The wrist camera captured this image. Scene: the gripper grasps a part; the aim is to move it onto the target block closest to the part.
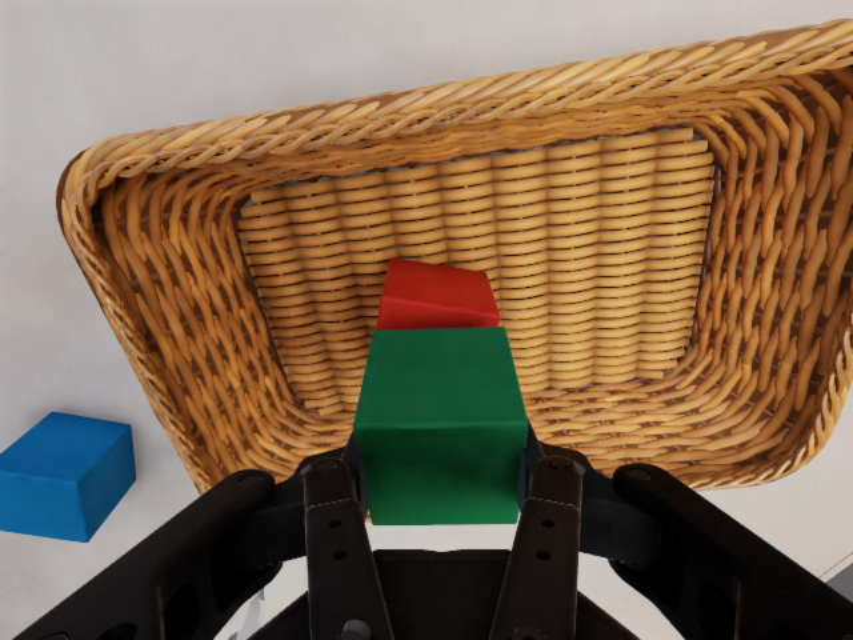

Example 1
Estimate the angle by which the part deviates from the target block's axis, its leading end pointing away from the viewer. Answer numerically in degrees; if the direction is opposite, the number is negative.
-6
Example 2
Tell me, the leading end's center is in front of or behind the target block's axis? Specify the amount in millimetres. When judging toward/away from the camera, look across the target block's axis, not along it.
Behind, 2 mm
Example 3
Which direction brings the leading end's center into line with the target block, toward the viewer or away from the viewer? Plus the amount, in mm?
Toward, 2 mm
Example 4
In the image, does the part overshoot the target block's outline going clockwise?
No.
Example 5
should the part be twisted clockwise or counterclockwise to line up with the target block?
clockwise
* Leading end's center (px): [440, 376]
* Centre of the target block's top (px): [431, 357]
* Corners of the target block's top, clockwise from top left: [379, 296], [502, 314], [476, 411], [367, 396]
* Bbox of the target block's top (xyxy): [367, 296, 502, 411]
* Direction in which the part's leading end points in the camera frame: [0.02, -0.54, 0.84]
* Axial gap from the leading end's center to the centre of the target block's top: 11 mm
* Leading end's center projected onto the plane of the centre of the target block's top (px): [440, 362]
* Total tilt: 6 degrees
